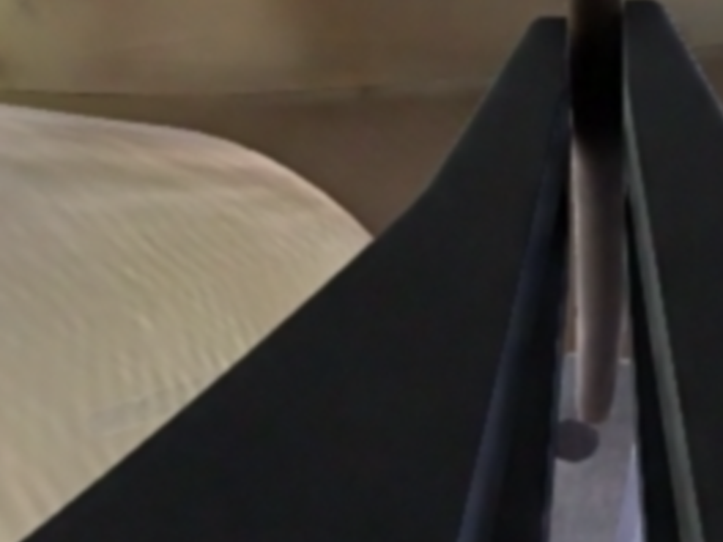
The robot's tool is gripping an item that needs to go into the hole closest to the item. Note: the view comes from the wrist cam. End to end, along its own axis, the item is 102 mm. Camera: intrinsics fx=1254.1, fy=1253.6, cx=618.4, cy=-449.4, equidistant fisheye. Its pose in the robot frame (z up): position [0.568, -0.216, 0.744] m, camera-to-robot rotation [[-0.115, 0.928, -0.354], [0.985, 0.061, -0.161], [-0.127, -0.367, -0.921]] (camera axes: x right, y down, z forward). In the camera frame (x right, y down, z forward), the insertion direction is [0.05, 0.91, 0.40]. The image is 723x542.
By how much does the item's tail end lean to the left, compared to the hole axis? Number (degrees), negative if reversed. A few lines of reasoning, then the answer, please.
Leading end at (595, 415)
50 mm back along its center line: (590, 217)
If it were straight, that would be at (563, 209)
The difference has a component of 25.5 px to the right
At about 9.61 px/mm, that's 25.5 / 9.61 = 2.7 mm
Its tail end leans asin(2.7 / 50) = 3° that way, so its leading end points to the left
Answer: -3
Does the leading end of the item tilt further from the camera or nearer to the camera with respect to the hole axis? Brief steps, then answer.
If it were straight, the item would be seen about 27° from end-on
It's seen about 25° from end-on
Its tail end leans 27 - 25 = 2° nearer to the camera, so its leading end points further from the camera
Answer: Further
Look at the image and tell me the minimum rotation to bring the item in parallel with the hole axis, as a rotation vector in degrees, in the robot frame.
[3, -1, 2]
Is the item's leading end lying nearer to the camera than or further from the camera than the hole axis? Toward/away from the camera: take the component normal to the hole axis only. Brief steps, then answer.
Leading end at (595, 415), hole at (572, 440)
Gap along the axis ≈ 1.4 mm
Pushed straight in, it lands at (596, 419)
Its miss has a component of 16.5 px further from the camera
Scale that way ≈ 6.26 px/mm
Offset = 16.5 / 6.26 = 2.6 mm
Answer: Further
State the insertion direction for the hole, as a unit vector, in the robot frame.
[0.70, 0.04, -0.72]
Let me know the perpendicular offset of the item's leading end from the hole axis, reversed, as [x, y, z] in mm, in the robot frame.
[2.7, -2.5, 2.5]
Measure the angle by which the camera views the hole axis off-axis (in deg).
26°
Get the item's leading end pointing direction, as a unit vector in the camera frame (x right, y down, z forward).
[0.00, 0.91, 0.42]
